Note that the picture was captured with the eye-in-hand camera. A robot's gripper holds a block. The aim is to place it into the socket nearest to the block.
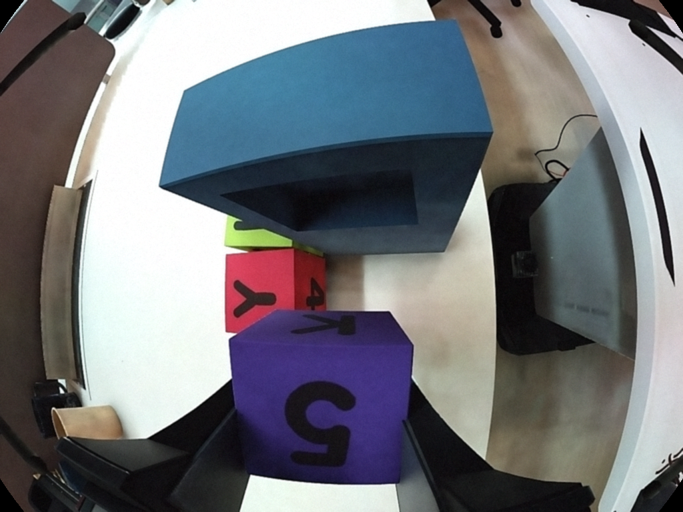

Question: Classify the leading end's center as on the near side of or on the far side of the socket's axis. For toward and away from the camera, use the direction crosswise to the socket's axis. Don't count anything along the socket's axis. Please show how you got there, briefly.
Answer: Leading end at (326, 323), socket at (334, 210)
Gap along the axis ≈ 36.5 mm
Pushed straight in, it lands at (327, 219)
Its miss has a component of 9.0 px to the far side
Scale that way ≈ 0.81 px/mm
Offset = 9.0 / 0.81 = 11.1 mm
Answer: far side
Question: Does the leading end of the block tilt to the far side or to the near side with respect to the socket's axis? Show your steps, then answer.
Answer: If it were straight, the block would be seen about 96° from end-on
It's seen about 103° from end-on
Its rear end leans 103 - 96 = 7° to the far side, so its leading end points to the near side
Answer: near side
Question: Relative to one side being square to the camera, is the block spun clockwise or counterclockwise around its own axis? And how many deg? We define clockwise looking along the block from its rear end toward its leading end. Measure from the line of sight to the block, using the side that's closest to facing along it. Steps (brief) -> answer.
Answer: Across its leading end, its midline runs from (256, 320) to (399, 323)
Square to the camera, that would run from (255, 321) to (397, 322)
So it's rolled about 5° counterclockwise
Answer: counterclockwise, 5 degrees
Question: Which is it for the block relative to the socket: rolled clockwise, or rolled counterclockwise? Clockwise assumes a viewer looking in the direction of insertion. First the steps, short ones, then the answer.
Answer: Across its leading end, its midline runs from (256, 320) to (399, 323)
Matched to the socket, that would run from (264, 317) to (399, 327)
So it's rolled about 15° clockwise
Answer: clockwise
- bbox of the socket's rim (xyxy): [218, 168, 418, 231]
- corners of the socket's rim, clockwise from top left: (218, 194), (410, 168), (418, 224), (297, 231)
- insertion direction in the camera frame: [0.01, -0.99, 0.13]
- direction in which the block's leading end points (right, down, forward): [0.00, -1.00, 0.01]
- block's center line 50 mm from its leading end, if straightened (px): (326, 450)
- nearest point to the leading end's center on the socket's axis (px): (333, 327)
